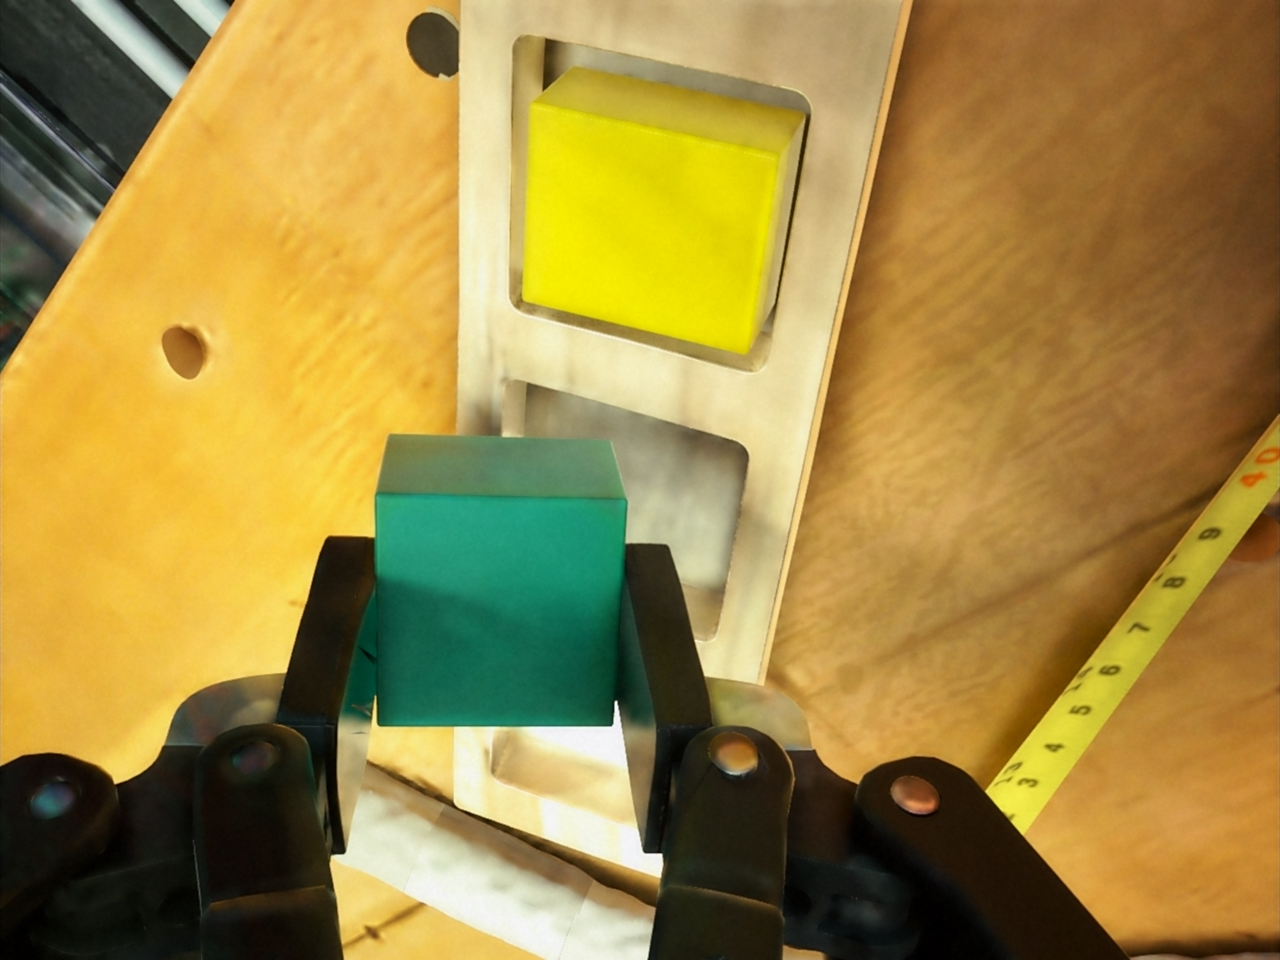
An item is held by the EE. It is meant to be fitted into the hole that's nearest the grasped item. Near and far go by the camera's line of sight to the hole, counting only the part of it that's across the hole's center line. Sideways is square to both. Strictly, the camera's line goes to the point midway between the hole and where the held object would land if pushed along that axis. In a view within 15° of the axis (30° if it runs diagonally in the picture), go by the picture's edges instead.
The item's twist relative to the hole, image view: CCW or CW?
CCW

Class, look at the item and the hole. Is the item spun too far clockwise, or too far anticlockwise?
anticlockwise

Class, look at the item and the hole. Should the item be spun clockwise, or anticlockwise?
clockwise

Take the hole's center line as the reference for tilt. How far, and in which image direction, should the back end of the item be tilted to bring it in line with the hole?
15° to the left

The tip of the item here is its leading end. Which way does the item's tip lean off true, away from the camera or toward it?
Away

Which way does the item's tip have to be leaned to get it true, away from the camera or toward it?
Toward

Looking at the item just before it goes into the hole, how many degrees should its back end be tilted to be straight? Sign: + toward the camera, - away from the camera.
-25°

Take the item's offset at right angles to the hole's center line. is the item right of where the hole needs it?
no

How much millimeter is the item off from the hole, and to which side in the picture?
12.2 mm to the left

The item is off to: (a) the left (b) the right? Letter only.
a
